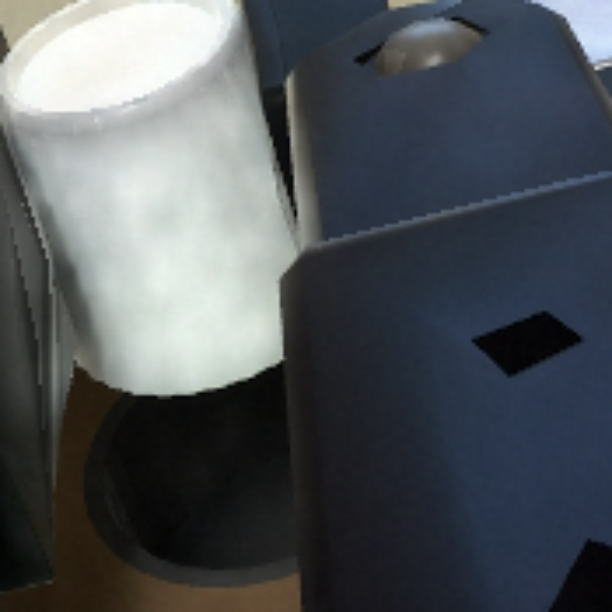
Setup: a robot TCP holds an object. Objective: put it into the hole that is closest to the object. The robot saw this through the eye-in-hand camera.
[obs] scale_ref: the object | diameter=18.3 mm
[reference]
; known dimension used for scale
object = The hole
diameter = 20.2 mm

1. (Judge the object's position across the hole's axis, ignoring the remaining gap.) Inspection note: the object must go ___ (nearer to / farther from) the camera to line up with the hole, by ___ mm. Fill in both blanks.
Nearer to, 4.7 mm

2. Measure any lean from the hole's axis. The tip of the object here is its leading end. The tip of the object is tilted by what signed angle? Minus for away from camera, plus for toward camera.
+2°

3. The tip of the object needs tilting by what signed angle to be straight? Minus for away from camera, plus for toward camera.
-2°
